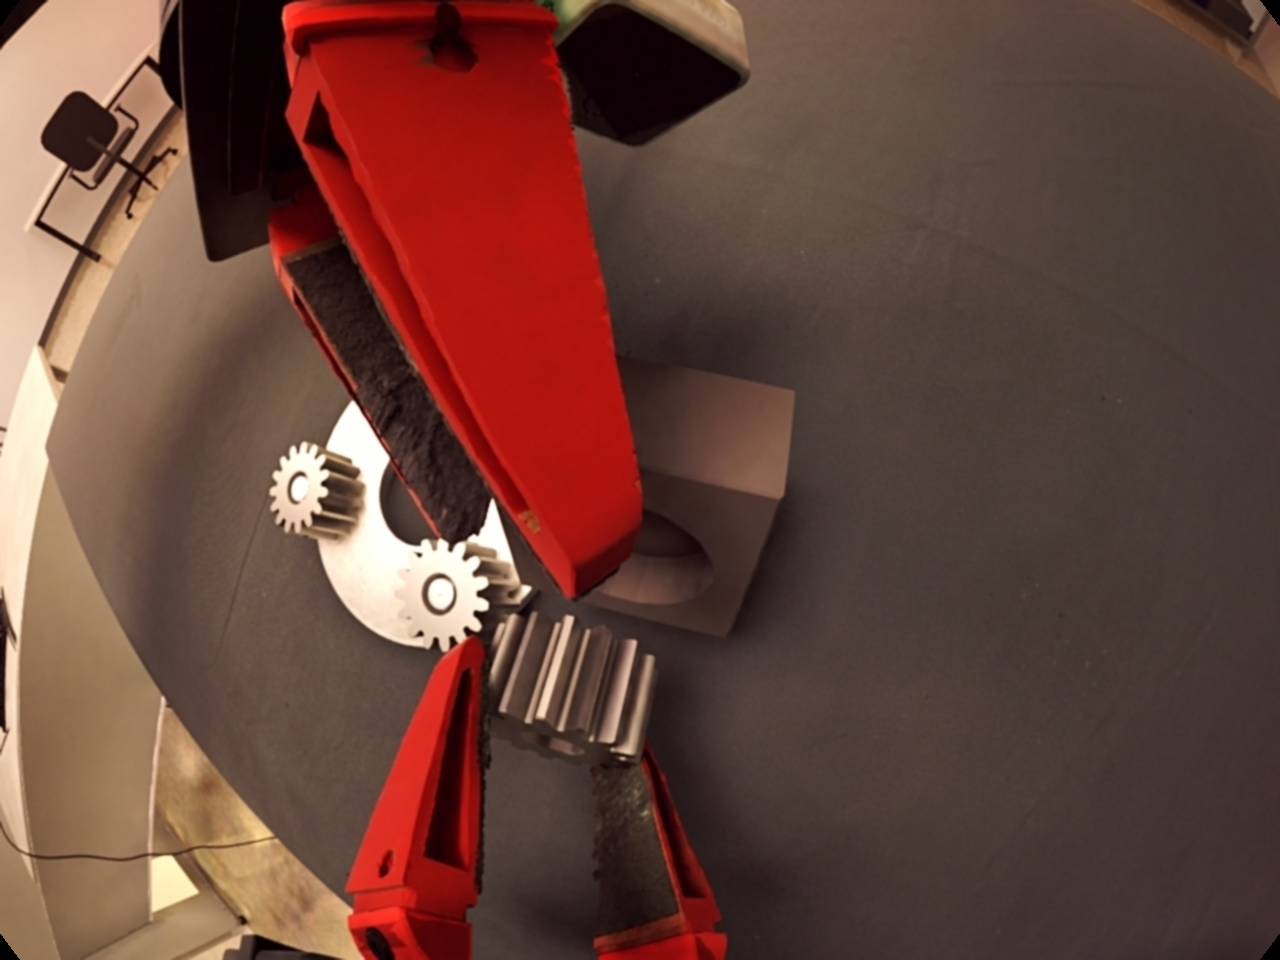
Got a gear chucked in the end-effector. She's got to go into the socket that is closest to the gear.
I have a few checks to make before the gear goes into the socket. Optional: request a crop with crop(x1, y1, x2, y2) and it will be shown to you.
crop(410, 440, 780, 810)
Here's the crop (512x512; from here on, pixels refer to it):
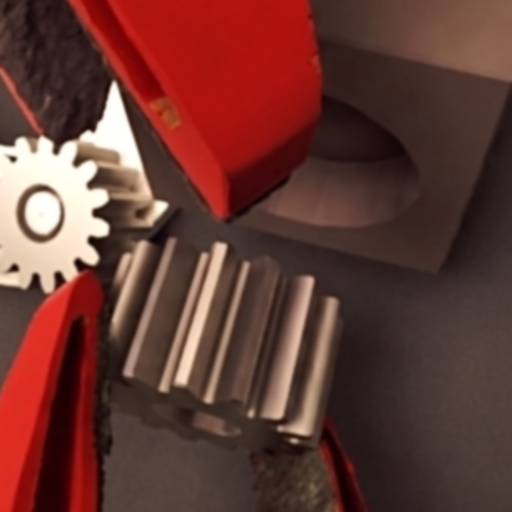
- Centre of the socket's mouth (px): (292, 161)
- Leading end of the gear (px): (231, 294)
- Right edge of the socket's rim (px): (414, 203)
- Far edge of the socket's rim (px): (273, 214)
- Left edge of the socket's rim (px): (171, 118)
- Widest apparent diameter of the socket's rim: 256 px
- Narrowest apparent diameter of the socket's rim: 129 px
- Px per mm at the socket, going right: 5.8
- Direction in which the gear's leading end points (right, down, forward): [0.19, -0.72, 0.66]
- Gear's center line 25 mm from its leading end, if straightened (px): (187, 418)
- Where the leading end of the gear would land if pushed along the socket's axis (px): (263, 205)

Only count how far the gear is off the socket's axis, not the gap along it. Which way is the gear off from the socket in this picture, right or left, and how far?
Left, 2.4 mm

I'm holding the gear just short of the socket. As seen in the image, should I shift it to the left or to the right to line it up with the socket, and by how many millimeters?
To the right, 2.4 mm

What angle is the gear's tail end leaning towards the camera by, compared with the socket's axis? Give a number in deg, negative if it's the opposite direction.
3.6

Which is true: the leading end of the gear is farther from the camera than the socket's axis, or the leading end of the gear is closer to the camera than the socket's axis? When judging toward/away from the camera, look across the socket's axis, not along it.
Farther

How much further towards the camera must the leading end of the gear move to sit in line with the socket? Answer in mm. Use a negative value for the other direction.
20.3

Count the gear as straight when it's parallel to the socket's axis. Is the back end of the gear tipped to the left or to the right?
right

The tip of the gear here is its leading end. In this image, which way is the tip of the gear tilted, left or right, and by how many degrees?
Left, 3.4 degrees
